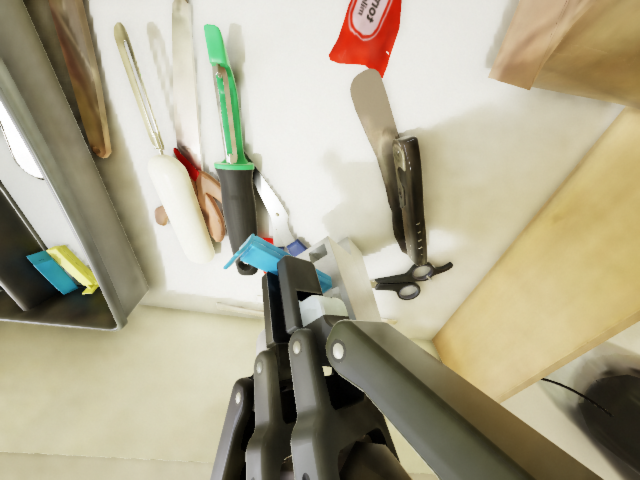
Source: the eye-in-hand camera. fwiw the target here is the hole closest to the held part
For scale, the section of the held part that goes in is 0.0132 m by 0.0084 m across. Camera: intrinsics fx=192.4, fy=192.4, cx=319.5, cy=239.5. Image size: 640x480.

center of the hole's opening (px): [330, 298]
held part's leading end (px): [325, 286]
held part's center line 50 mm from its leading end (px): [255, 252]
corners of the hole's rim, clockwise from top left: [318, 296], [338, 286], [343, 301], [322, 312]
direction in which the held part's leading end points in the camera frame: [0.73, 0.48, 0.49]
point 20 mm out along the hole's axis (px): [311, 291]
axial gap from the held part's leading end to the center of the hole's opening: 4.8 mm
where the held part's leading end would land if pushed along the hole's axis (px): [329, 288]
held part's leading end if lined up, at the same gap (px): [326, 297]
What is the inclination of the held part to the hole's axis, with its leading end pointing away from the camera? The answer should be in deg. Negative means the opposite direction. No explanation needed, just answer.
-15
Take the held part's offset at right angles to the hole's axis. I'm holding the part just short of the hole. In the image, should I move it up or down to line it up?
down
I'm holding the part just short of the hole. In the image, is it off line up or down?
up
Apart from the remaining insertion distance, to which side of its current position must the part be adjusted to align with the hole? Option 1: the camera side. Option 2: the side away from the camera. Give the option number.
1
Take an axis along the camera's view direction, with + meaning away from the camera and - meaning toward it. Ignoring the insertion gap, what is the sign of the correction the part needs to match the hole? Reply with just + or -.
-
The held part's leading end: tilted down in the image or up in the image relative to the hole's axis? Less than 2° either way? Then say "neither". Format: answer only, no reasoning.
neither
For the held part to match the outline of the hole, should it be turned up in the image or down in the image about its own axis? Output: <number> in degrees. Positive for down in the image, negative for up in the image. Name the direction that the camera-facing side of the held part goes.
-1
